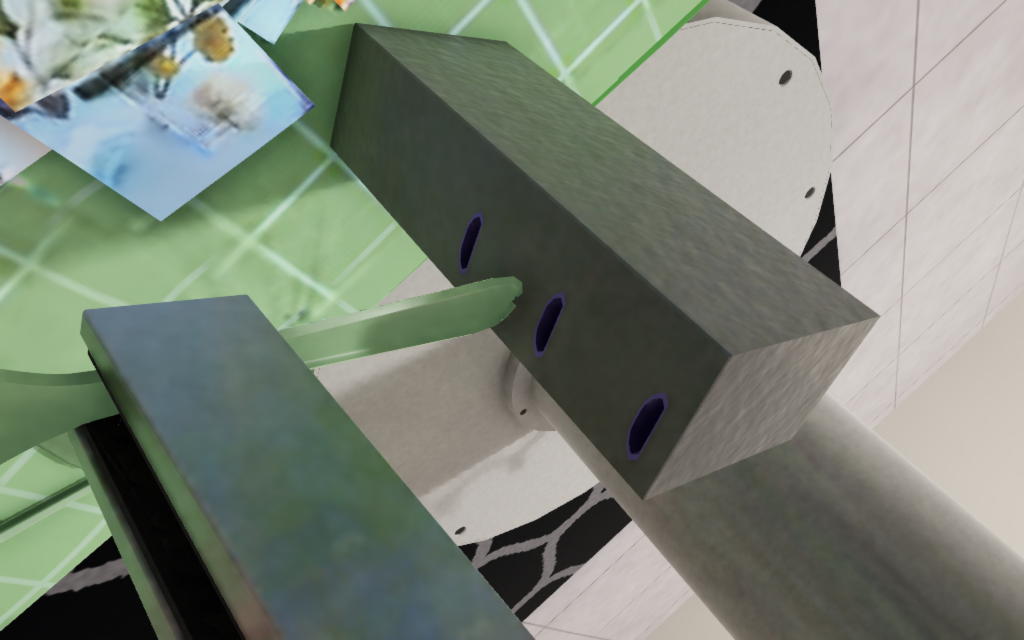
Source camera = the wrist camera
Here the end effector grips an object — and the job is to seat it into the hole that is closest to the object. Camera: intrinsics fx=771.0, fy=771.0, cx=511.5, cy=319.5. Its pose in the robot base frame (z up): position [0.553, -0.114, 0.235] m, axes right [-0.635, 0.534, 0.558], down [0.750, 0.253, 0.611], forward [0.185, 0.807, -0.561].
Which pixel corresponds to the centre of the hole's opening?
x=547, y=323
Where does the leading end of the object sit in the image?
x=515, y=297
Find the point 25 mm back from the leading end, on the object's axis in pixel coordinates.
x=438, y=315
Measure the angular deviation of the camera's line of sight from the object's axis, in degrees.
40.0
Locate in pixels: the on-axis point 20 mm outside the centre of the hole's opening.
x=479, y=335
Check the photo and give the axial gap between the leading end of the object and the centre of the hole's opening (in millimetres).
9.0
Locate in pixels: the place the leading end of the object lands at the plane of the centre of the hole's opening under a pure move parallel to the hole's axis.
x=544, y=292
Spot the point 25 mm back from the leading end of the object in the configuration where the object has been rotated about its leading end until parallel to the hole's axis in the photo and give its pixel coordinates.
x=423, y=310
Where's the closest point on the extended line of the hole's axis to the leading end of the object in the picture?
x=518, y=328
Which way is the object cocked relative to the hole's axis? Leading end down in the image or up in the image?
up
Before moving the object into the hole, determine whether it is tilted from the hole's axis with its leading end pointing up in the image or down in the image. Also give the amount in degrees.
3.5° up
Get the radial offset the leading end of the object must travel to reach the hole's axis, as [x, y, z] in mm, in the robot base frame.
[5.2, 2.8, 4.3]
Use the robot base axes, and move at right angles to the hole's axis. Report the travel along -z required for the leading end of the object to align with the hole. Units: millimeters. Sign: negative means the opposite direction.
-4.3
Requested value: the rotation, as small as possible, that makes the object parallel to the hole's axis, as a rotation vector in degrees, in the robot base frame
[9, 5, 5]
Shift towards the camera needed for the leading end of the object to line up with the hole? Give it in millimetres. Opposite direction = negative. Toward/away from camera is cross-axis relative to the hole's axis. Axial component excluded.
-0.9
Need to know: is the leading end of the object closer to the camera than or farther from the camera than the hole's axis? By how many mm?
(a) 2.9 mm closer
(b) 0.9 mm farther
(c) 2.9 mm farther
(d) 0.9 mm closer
d
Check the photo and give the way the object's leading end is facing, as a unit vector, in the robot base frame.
[-0.39, 0.90, -0.18]
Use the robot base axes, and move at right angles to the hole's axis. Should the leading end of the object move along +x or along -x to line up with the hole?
+x
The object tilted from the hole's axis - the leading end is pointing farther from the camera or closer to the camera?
farther
